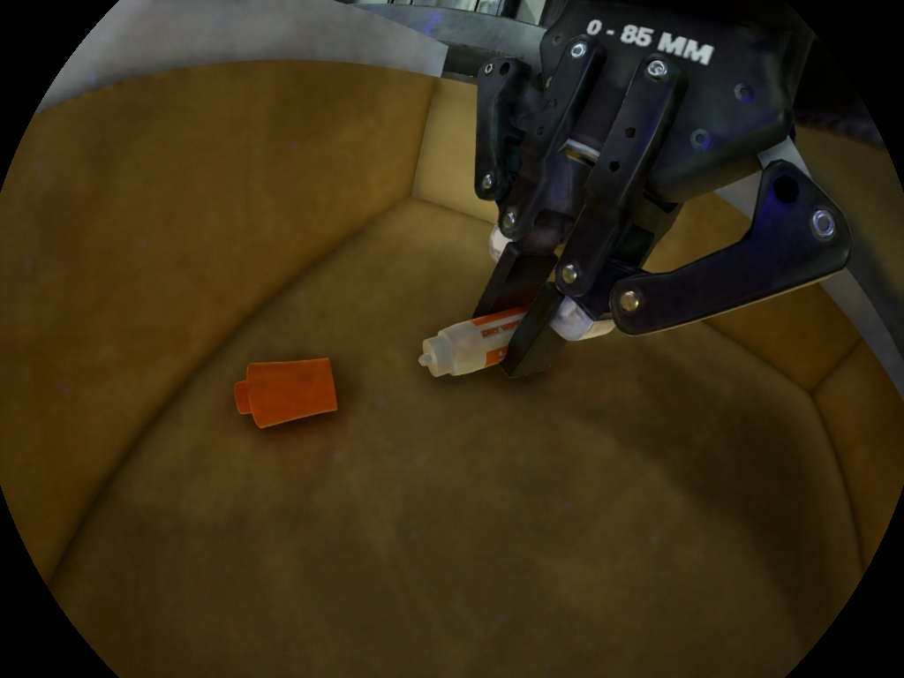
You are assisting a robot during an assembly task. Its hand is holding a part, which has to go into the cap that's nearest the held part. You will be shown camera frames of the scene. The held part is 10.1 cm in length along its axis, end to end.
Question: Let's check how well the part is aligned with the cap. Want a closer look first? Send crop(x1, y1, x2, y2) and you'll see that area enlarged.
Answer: crop(290, 250, 560, 520)
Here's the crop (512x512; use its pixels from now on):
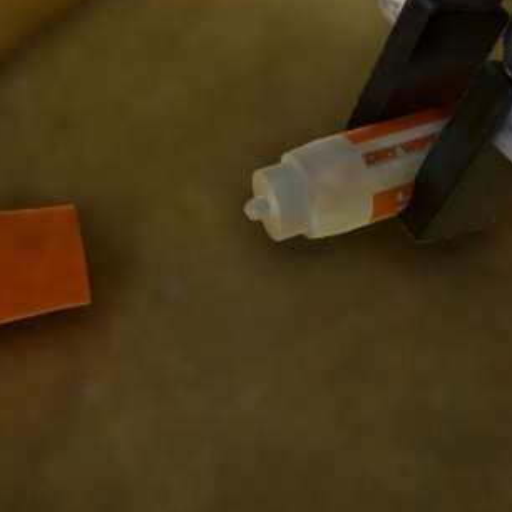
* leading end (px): (245, 212)
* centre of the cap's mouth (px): (80, 254)
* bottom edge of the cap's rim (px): (88, 298)
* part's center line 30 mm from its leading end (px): (395, 166)
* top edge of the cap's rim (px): (73, 209)
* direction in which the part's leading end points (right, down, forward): [-0.90, 0.26, -0.36]
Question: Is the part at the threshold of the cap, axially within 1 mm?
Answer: no
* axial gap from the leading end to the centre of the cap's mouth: 28.5 mm
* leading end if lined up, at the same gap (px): (250, 225)
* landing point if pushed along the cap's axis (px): (77, 239)
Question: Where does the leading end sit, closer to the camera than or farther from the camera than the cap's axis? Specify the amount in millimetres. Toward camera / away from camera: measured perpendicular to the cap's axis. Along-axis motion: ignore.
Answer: Can't tell exactly from this view: probably between 5.0 mm closer and 11.0 mm farther. A closer look or another angle would help.
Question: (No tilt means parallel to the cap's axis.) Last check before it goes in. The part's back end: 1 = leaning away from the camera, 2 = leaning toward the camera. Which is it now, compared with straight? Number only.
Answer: 2
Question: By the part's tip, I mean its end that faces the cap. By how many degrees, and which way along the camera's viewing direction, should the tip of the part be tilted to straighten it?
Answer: 4.9° toward the camera
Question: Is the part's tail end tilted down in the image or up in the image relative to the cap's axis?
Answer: up
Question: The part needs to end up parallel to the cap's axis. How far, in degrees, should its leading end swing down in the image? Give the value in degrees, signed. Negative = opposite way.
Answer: -7.2
